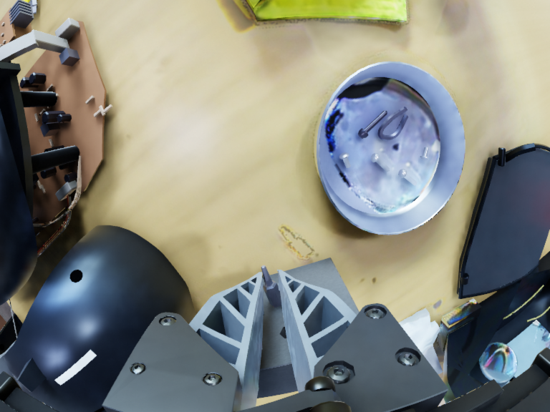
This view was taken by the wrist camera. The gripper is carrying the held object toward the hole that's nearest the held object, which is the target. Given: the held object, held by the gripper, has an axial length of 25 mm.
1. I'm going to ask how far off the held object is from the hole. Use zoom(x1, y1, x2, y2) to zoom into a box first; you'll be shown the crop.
zoom(220, 250, 330, 360)
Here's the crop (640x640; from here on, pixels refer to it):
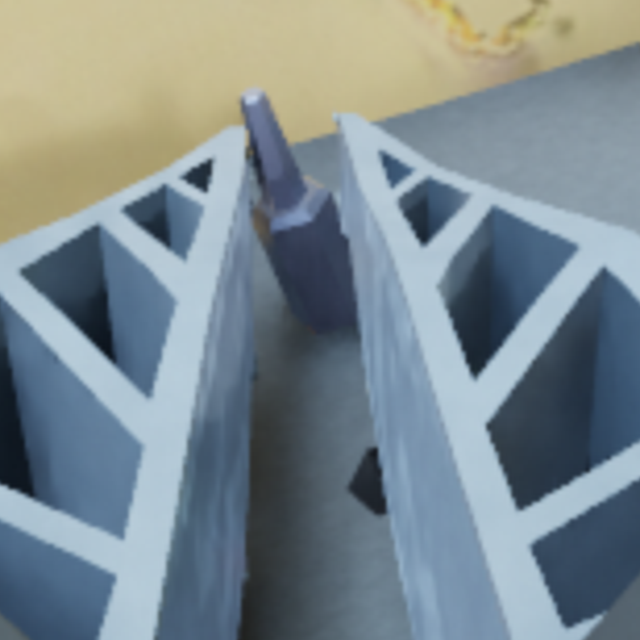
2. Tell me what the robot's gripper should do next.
Shift the held object 2.08 cm towards the camera. Then slide it straight in.
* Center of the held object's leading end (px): [335, 311]
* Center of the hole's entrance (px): [398, 476]
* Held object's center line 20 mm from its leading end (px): [262, 138]
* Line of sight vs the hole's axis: 43°
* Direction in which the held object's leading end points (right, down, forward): [0.30, 0.89, 0.33]
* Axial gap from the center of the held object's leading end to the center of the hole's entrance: 0.07 cm
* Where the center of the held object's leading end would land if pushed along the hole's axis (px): [337, 316]
